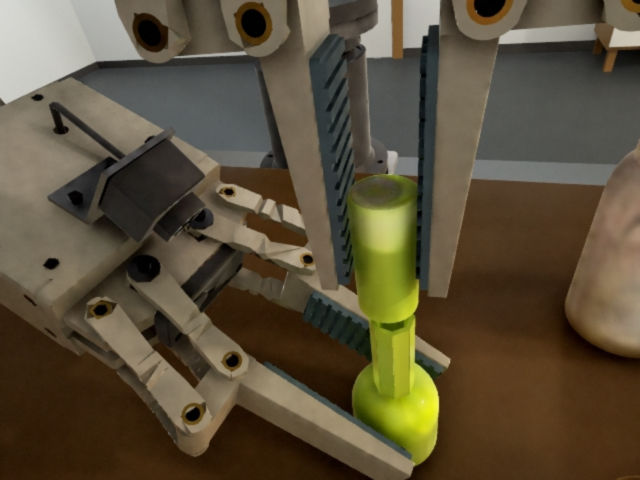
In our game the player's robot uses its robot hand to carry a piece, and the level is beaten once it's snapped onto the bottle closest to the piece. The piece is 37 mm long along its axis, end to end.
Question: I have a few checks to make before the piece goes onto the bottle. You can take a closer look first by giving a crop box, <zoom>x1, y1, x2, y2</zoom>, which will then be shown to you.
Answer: <zoom>280, 170, 490, 380</zoom>
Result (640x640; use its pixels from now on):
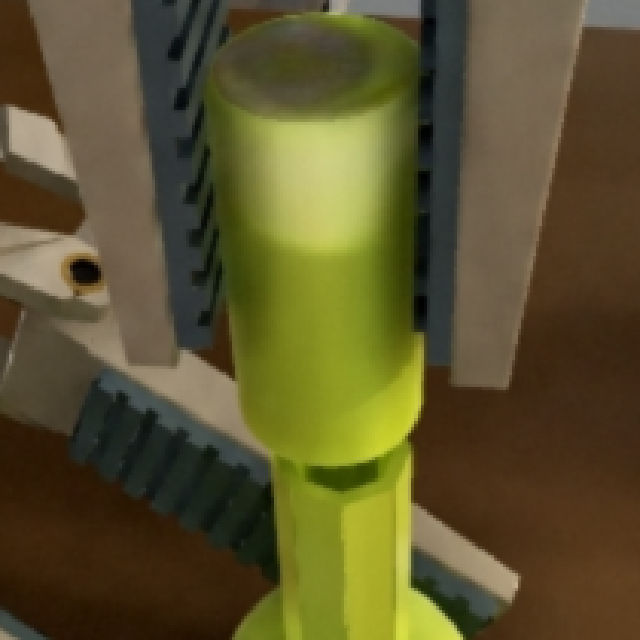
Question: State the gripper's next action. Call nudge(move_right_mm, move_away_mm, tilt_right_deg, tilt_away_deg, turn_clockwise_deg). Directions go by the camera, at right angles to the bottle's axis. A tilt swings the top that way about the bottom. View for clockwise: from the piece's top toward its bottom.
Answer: nudge(0.9, -3.0, 0, -1, 0)
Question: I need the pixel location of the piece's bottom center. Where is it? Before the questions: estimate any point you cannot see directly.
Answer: [328, 402]
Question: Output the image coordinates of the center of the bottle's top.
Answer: [340, 447]
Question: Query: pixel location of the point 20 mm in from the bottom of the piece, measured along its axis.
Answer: [321, 235]
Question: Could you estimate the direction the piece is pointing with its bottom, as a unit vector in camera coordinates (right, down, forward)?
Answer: [0.13, 0.78, 0.61]
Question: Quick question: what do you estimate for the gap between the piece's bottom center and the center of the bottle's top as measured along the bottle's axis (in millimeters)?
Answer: 3
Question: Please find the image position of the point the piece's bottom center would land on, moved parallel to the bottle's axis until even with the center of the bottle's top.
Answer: [329, 423]
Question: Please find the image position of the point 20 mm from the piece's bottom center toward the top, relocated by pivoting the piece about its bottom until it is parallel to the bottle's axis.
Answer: [323, 238]
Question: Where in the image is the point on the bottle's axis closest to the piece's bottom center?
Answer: [339, 426]
